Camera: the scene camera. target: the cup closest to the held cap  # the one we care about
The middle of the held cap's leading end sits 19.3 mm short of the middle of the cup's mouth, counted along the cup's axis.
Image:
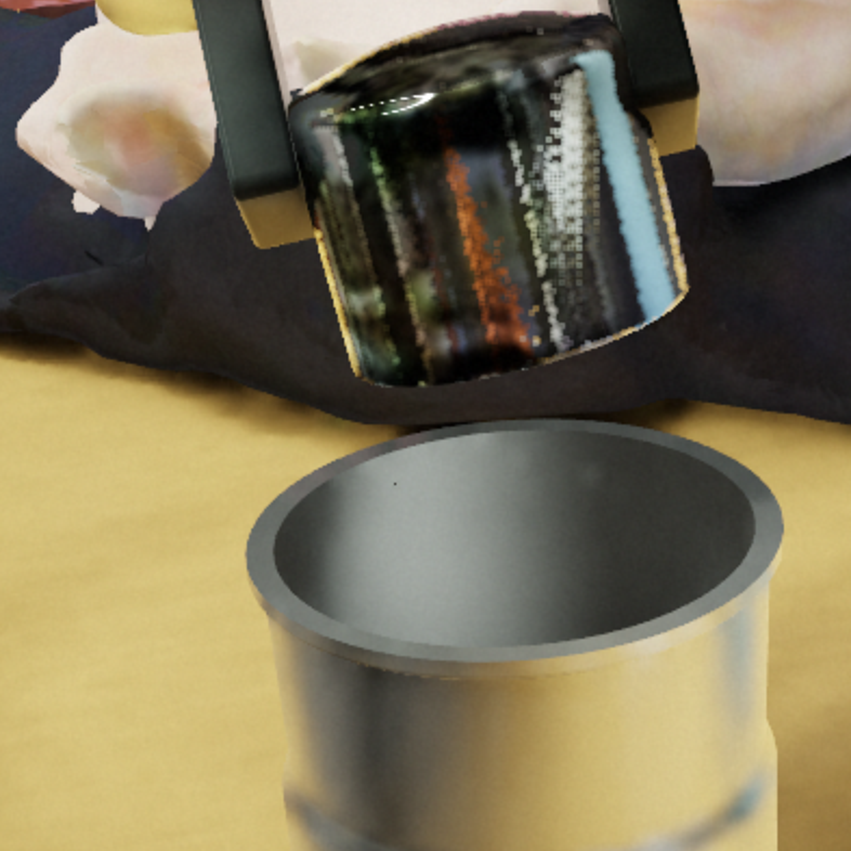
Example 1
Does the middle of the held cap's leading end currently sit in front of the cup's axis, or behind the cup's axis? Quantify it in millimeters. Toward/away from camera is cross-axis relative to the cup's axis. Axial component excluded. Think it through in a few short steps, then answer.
Leading end at (522, 330), cup at (514, 539)
Gap along the axis ≈ 19.3 mm
Pushed straight in, it lands at (532, 491)
Its miss has a component of 46.8 px away from the viewer
Scale that way ≈ 4.04 px/mm
Offset = 46.8 / 4.04 = 11.6 mm
Final answer: Behind, 11.6 mm
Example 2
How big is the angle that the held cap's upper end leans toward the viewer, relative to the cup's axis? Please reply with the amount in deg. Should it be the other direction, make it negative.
-10
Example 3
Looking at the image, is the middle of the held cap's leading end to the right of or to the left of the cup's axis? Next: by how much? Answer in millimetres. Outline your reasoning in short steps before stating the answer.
Leading end at (522, 330), cup at (514, 539)
Gap along the axis ≈ 19.3 mm
Pushed straight in, it lands at (532, 491)
Its miss has a component of 21.4 px to the right
Scale that way ≈ 9.18 px/mm
Offset = 21.4 / 9.18 = 2.3 mm
Final answer: Right, 2.3 mm
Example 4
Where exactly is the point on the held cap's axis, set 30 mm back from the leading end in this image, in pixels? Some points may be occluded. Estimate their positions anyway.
(449, 61)
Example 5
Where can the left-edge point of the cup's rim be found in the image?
(273, 555)
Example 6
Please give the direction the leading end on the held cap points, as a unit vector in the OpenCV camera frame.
[0.26, 0.93, 0.27]
